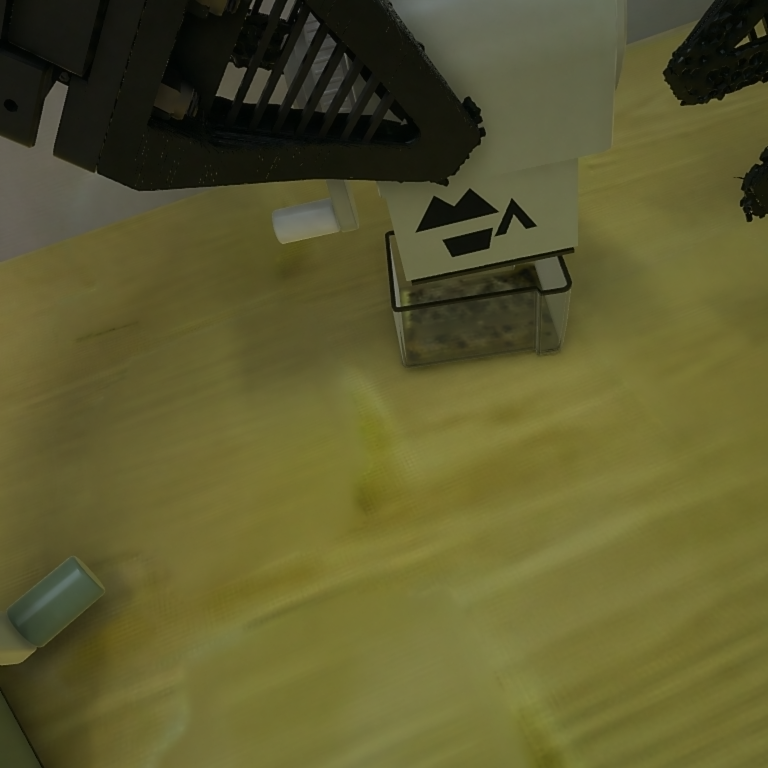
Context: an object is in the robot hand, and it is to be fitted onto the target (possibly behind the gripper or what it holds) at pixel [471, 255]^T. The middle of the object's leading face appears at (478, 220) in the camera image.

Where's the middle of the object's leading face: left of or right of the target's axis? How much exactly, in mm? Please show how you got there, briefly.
Leading end at (478, 220), target at (471, 255)
Gap along the axis ≈ 15.8 mm
Pushed straight on, it lands at (481, 260)
Its miss has a component of 9.5 px right
Scale that way ≈ 3.07 px/mm
Offset = 9.5 / 3.07 = 3.1 mm
Final answer: 3.1 mm right

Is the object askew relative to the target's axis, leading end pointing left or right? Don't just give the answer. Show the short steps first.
Leading end at (478, 220)
50 mm back along its center line: (457, 58)
If it were straight, that would be at (467, 56)
The difference has a component of 9.7 px left
At about 4.0 px/mm, that's 9.7 / 4.0 = 2.4 mm
Its back end leans asin(2.4 / 50) = 3° that way, so its leading end points right
Final answer: Right

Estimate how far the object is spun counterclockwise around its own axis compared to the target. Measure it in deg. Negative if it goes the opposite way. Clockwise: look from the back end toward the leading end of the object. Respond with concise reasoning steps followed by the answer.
Across its leading end, its midline runs from (401, 237) to (558, 203)
Matched to the target, that would run from (401, 237) to (558, 203)
So it's rolled about 0°
Final answer: 0

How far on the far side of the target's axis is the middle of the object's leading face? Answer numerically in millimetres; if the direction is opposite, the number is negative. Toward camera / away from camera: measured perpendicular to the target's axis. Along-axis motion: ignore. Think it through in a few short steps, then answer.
Leading end at (478, 220), target at (471, 255)
Gap along the axis ≈ 15.8 mm
Pushed straight on, it lands at (481, 260)
Its miss has a component of 6.3 px toward the camera
Scale that way ≈ 1.94 px/mm
Offset = 6.3 / 1.94 = 3.2 mm
Final answer: -3.2
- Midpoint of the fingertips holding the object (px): (453, 110)
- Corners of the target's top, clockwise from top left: (383, 227), (542, 199), (576, 287), (392, 317)
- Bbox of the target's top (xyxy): [383, 199, 576, 317]
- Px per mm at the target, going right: 3.0
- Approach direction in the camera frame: [0.17, 0.64, 0.75]
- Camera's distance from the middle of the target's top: 22.5 cm
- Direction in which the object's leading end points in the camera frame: [0.21, 0.64, 0.73]
